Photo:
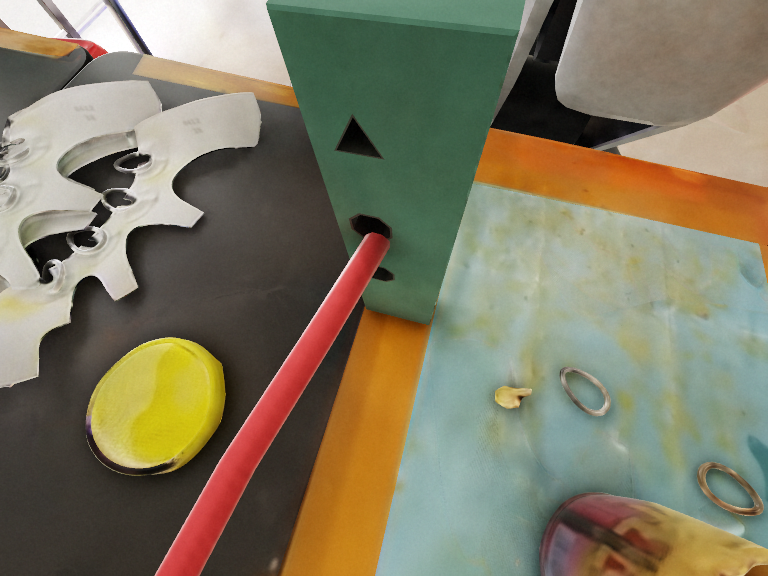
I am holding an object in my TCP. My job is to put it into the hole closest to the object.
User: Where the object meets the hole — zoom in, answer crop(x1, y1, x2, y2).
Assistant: crop(310, 200, 440, 330)
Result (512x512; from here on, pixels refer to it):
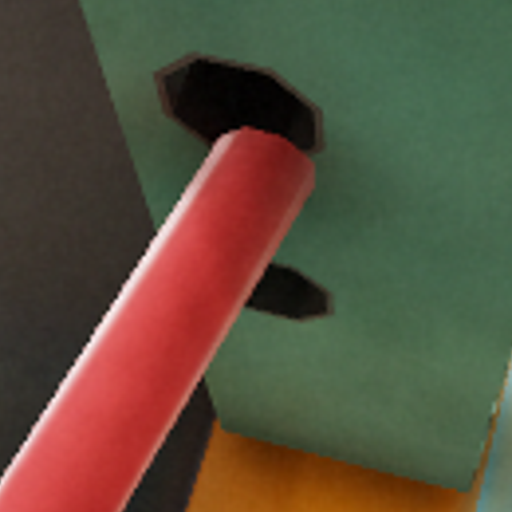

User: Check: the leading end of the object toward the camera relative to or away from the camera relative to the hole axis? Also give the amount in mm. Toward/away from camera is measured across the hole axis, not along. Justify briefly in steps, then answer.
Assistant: Leading end at (269, 157), hole at (240, 112)
Gap along the axis ≈ 1.1 mm
Pushed straight in, it lands at (273, 147)
Its miss has a component of 21.5 px away from the camera
Scale that way ≈ 5.85 px/mm
Offset = 21.5 / 5.85 = 3.7 mm
Answer: away, 3.7 mm

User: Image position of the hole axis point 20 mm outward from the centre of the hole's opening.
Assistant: (166, 323)

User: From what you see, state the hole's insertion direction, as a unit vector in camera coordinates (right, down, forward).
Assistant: [0.27, -0.89, 0.35]
